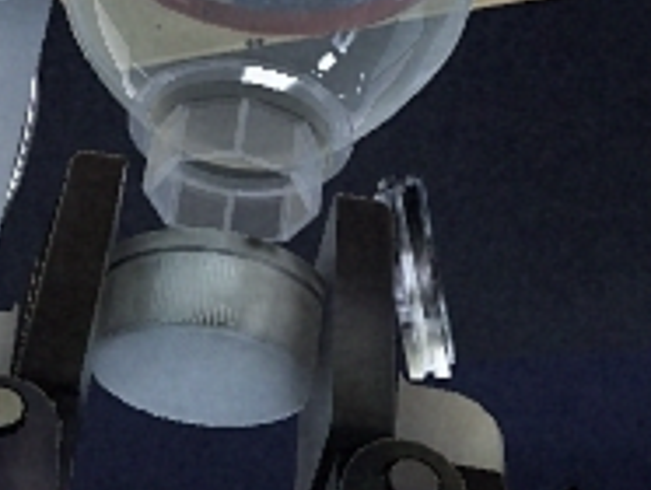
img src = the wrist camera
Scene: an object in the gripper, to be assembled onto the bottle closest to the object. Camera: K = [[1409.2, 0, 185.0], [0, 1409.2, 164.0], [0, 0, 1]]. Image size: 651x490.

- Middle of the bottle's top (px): (230, 200)
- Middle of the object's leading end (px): (213, 289)
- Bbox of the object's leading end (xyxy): [97, 226, 330, 345]
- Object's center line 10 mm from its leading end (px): (203, 363)
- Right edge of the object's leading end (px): (330, 306)
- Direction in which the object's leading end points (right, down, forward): [0.13, -0.82, 0.56]
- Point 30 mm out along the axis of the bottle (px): (201, 409)
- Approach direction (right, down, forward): [0.13, -0.82, 0.56]
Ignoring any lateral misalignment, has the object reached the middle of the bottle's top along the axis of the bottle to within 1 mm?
No
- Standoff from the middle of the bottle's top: 16.4 mm
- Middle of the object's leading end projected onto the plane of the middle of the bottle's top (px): (229, 178)
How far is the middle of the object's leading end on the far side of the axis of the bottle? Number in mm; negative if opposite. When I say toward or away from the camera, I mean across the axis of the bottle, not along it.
-5.1
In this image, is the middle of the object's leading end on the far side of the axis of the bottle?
No
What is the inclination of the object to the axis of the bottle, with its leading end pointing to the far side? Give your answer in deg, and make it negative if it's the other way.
0
